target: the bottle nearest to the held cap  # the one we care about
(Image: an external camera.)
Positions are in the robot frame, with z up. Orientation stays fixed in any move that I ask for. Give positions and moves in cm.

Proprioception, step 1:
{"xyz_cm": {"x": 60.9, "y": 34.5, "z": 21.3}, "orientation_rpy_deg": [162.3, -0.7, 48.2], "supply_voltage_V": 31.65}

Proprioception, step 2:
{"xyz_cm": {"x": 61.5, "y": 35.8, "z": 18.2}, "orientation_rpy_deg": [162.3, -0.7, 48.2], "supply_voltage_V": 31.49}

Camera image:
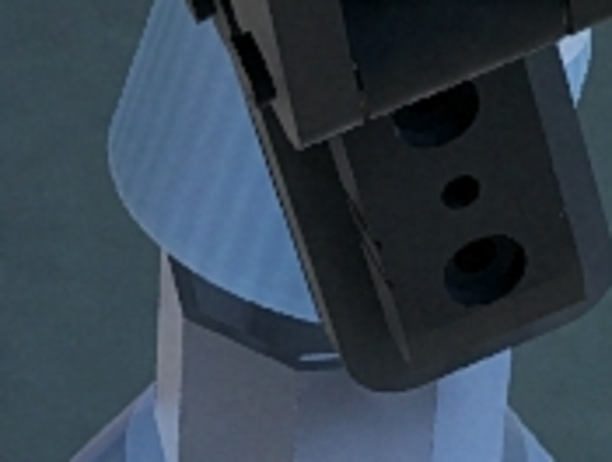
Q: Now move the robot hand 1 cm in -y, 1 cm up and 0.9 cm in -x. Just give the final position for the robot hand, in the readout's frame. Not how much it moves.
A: {"x": 60.6, "y": 34.8, "z": 19.2}

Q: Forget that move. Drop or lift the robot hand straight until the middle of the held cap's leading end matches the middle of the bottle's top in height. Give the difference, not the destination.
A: {"x": 0.0, "y": 0.0, "z": -0.7}
